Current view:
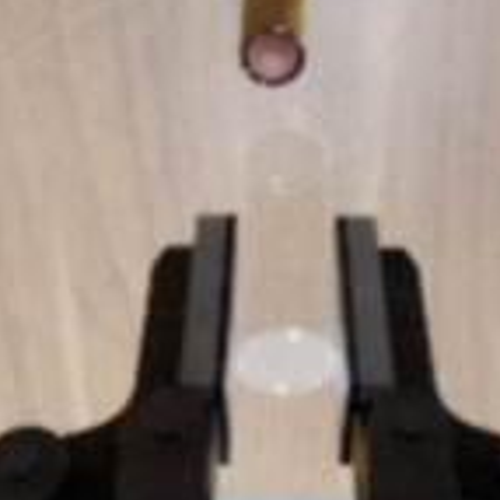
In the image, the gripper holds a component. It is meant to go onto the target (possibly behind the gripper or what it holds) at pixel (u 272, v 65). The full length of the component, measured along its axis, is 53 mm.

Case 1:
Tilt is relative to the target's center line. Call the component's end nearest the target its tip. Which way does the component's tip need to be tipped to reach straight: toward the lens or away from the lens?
Away from the lens, by 6°.
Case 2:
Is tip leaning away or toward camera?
toward
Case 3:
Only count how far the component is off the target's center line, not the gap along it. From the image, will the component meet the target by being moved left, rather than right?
Yes
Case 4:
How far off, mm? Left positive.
-2 mm
